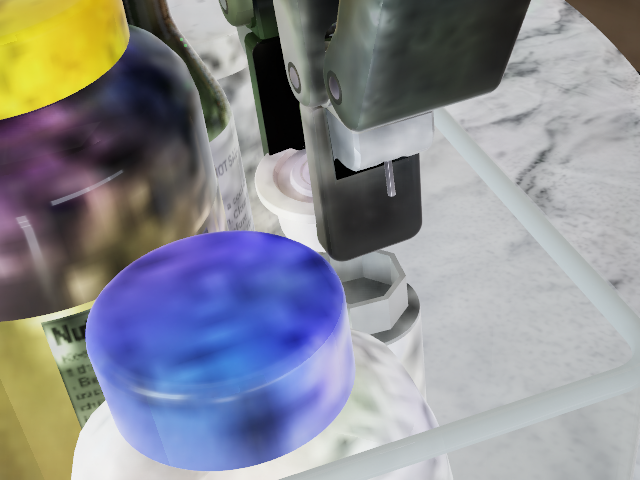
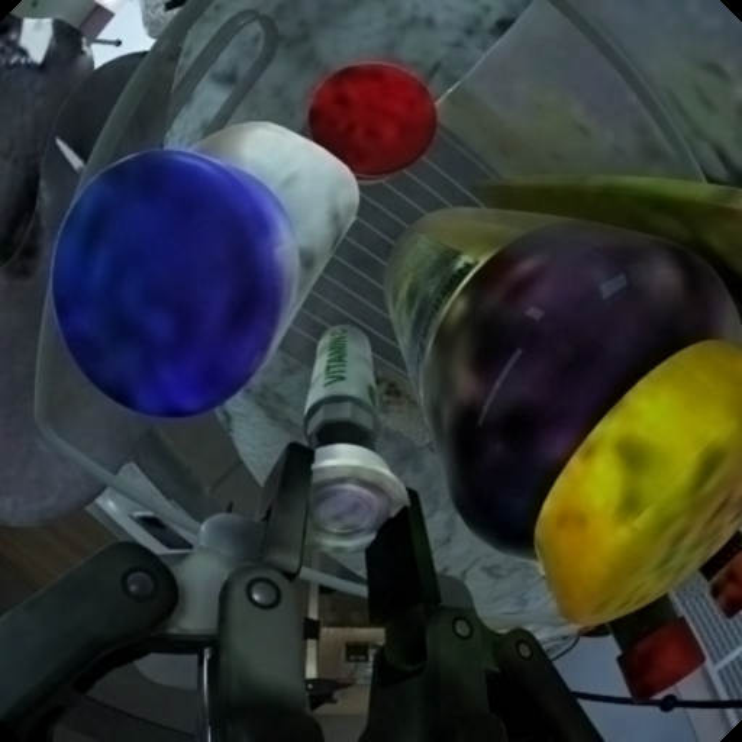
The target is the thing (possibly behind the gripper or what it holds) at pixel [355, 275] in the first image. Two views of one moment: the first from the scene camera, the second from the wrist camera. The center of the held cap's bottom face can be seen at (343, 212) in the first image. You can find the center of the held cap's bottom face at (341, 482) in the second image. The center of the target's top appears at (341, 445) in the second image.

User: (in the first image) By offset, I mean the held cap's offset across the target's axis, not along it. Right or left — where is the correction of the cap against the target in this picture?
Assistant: Right

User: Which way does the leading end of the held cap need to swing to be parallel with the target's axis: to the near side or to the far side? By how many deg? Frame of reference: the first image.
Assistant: Near side, 2 degrees

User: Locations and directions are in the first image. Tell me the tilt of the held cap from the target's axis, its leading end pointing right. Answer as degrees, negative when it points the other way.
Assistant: 4

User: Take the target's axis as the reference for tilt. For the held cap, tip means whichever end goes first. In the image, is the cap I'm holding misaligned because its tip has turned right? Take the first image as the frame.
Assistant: Yes

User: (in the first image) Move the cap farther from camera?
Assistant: Yes
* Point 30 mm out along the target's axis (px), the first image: (343, 169)
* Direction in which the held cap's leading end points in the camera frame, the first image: [0.18, 0.77, 0.62]
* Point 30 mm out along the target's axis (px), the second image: (340, 514)
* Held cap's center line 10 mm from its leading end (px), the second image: (342, 507)
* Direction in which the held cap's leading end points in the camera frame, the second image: [-0.09, -0.39, 0.91]
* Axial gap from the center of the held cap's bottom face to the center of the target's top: 0.0192 m
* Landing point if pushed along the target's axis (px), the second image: (342, 441)
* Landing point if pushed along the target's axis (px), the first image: (351, 278)

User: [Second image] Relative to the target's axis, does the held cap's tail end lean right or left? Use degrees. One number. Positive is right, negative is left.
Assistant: 2
